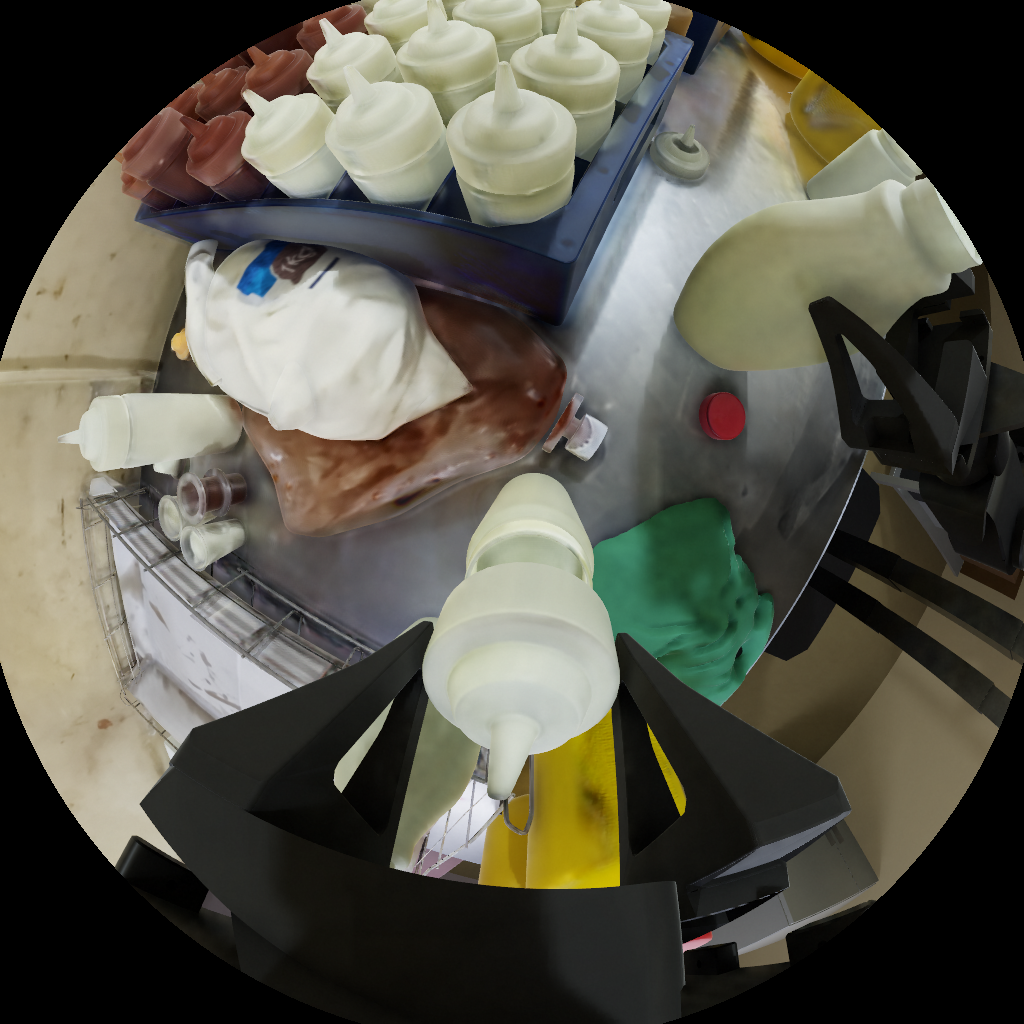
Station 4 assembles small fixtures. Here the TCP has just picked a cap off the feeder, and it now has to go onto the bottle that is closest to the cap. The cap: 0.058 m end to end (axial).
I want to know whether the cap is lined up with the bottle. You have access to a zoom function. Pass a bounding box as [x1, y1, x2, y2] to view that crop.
[320, 470, 770, 920]
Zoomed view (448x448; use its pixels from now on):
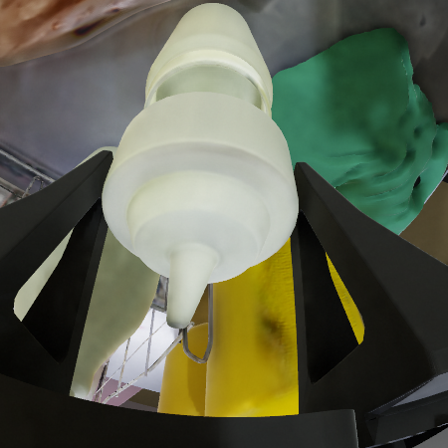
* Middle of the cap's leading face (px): (203, 167)
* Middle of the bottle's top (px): (207, 122)
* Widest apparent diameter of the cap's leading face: 170 px
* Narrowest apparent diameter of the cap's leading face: 132 px
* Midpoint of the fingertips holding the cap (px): (202, 174)
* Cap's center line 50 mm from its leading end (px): (189, 305)
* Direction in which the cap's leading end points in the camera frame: [0.08, -0.33, 0.94]
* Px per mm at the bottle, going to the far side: 2.4
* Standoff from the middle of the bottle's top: 27.9 mm
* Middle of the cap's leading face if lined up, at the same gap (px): (204, 159)
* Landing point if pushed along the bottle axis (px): (206, 128)
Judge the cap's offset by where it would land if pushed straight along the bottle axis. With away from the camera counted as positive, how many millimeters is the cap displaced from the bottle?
2.8 mm
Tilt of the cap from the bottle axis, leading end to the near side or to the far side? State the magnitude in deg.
Near side, 7 degrees
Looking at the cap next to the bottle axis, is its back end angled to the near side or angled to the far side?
Far side
